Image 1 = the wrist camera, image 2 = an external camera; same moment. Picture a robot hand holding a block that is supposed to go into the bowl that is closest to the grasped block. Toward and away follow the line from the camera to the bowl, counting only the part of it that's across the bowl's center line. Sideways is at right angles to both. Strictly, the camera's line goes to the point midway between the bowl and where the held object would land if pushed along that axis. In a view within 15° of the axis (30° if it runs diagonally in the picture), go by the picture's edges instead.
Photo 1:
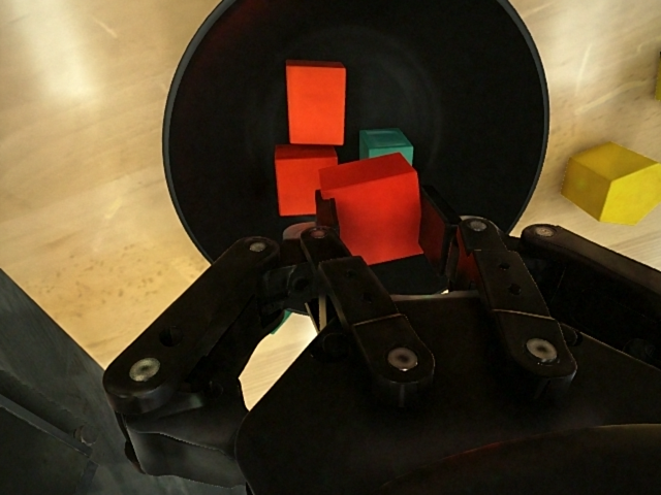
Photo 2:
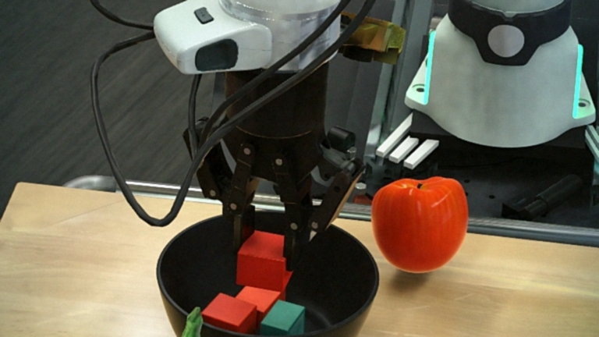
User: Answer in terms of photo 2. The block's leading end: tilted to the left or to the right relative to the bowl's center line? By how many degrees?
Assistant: 0 degrees
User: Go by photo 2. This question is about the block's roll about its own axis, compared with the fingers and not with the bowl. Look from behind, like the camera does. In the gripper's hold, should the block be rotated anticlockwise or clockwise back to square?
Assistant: It should be rotated clockwise by 12 degrees.
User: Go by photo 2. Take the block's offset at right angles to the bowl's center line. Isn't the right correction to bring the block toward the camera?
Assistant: No
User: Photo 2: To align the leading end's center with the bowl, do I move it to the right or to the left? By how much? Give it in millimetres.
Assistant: right, 1.7 mm
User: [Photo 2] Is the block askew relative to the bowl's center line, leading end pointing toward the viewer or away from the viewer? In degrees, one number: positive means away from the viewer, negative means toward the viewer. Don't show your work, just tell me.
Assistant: -4
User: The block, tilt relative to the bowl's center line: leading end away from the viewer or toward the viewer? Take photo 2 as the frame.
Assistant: toward
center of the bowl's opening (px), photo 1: (361, 178)
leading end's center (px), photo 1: (365, 197)
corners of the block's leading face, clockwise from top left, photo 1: (317, 168), (399, 148), (410, 223), (335, 241)
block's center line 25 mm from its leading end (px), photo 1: (375, 220)
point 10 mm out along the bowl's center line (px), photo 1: (365, 188)
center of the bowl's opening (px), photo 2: (268, 271)
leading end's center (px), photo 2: (265, 276)
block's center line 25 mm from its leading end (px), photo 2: (267, 248)
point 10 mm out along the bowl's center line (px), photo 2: (268, 260)
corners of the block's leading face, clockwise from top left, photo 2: (248, 260), (294, 268), (282, 293), (235, 284)
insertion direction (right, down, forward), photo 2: [-0.05, 0.84, 0.54]
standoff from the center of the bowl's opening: 1.3 mm
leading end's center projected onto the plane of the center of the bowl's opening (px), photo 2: (265, 278)
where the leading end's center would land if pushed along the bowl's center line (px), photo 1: (365, 196)
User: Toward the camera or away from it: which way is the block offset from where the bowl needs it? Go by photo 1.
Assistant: Away
